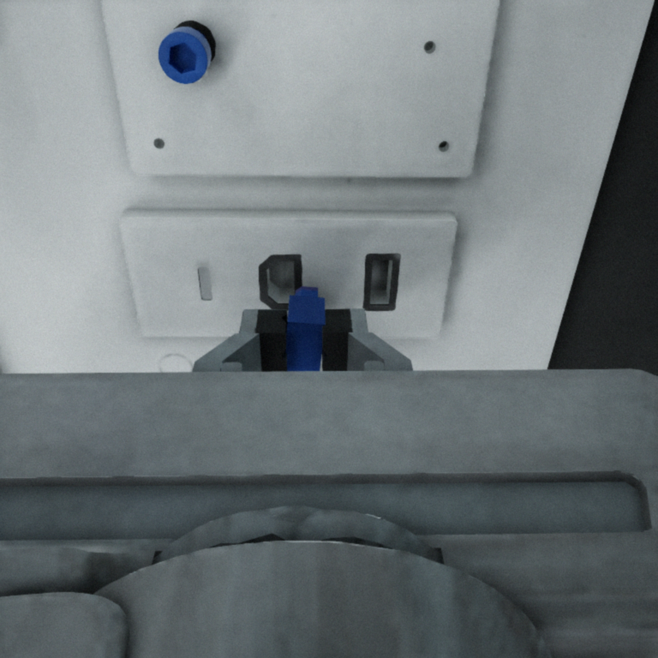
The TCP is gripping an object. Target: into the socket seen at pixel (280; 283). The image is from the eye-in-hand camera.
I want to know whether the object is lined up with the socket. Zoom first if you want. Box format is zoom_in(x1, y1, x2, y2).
zoom_in(230, 270, 370, 410)
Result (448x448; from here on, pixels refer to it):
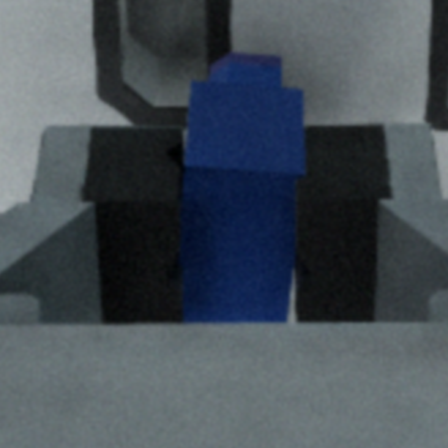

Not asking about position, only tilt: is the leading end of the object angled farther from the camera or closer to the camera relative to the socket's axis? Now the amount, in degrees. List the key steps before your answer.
If it were straight, the object would be seen about 33° from end-on
It's seen about 32° from end-on
Its tail end leans 33 - 32 = 1° closer to the camera, so its leading end points farther from the camera
Answer: 1° farther

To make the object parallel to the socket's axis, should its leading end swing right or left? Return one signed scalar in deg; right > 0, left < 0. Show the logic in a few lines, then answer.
Leading end at (240, 116)
20 mm back along its center line: (237, 217)
If it were straight, that would be at (238, 220)
The difference has a component of 1.0 px left
At about 9.47 px/mm, that's 1.0 / 9.47 = 0.1 mm
Its tail end leans asin(0.1 / 20) = 0° that way
Answer: 0

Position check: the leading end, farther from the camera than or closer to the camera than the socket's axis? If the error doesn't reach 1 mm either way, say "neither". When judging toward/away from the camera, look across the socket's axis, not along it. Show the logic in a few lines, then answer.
Leading end at (240, 116), socket at (163, 43)
Gap along the axis ≈ 6.1 mm
Pushed straight in, it lands at (240, 87)
Its miss has a component of 40.6 px farther from the camera
Scale that way ≈ 7.35 px/mm
Offset = 40.6 / 7.35 = 5.5 mm
Answer: farther
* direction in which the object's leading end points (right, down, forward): [-0.02, -0.56, 0.83]
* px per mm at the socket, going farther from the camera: 7.5
